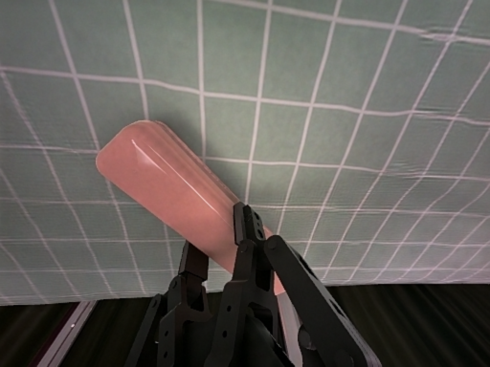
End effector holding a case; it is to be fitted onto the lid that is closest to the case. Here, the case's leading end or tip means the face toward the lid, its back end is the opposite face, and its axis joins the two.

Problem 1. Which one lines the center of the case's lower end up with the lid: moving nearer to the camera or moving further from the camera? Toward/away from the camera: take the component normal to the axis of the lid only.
further

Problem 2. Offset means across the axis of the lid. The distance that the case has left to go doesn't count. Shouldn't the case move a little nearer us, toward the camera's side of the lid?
No

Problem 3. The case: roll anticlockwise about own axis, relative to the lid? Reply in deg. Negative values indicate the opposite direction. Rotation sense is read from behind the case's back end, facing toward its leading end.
-0.2

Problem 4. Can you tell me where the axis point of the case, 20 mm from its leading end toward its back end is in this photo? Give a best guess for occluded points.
(218, 240)

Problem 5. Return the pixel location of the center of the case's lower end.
(221, 222)

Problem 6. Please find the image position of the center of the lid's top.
(221, 217)

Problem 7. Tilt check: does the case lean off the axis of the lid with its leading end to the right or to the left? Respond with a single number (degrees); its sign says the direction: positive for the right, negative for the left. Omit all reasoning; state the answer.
3.8

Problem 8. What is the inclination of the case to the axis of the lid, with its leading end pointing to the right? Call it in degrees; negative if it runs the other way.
3.8

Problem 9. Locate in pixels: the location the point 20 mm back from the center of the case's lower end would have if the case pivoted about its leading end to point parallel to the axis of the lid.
(220, 240)

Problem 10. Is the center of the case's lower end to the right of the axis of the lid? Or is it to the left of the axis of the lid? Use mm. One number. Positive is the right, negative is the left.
0.6

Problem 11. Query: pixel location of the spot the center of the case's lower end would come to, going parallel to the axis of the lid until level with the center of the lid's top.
(222, 212)

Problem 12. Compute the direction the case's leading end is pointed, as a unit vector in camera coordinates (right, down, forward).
[0.00, -0.50, 0.86]
